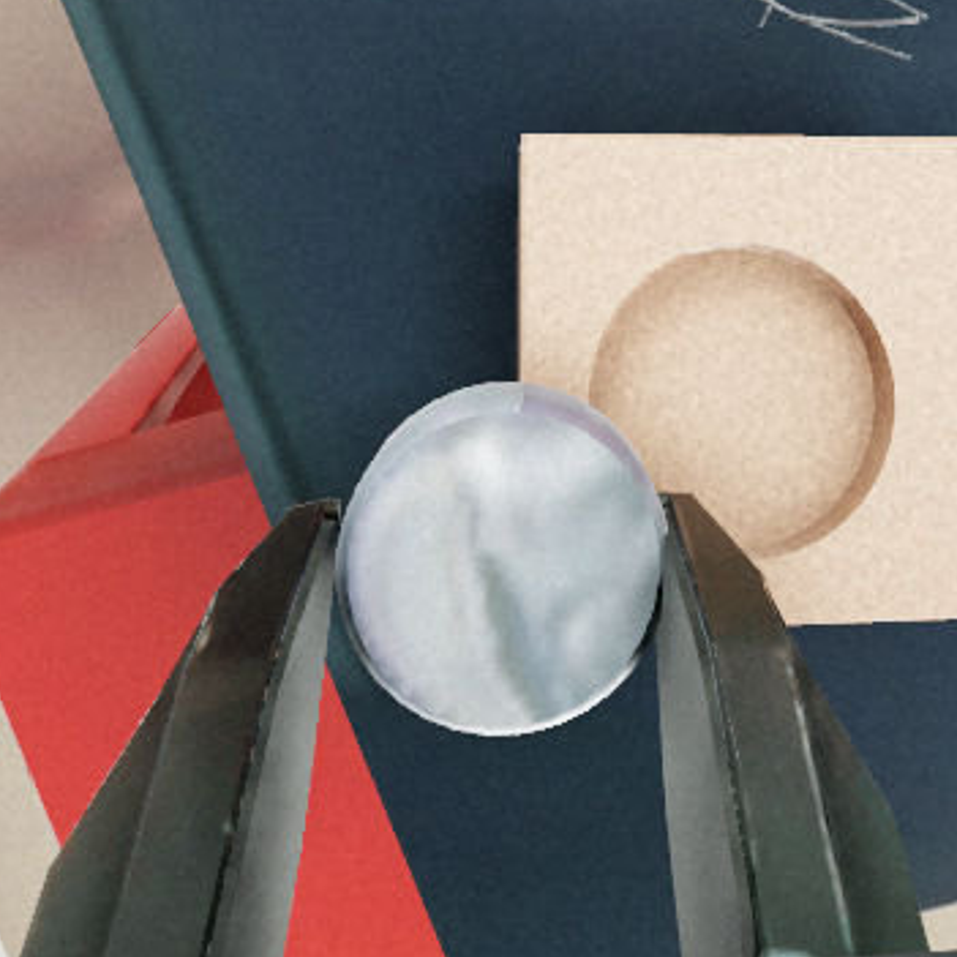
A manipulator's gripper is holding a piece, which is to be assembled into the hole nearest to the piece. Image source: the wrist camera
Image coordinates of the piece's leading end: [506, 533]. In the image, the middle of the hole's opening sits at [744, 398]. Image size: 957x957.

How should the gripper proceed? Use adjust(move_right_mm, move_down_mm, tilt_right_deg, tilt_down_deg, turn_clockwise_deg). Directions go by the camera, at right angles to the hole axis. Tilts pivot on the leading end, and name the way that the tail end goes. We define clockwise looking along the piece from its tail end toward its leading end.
adjust(30.3, -15.6, 1, -7, 0)
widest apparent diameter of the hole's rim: 319 px
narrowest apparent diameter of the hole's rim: 304 px
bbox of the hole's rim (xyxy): [589, 243, 894, 560]
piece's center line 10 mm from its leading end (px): [505, 559]
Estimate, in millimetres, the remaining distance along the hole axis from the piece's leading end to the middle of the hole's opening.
Unclear from nearly end-on: probably 0 to 12 mm. A look from the side would help.
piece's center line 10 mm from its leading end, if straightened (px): [507, 548]
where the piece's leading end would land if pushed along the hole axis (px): [506, 528]
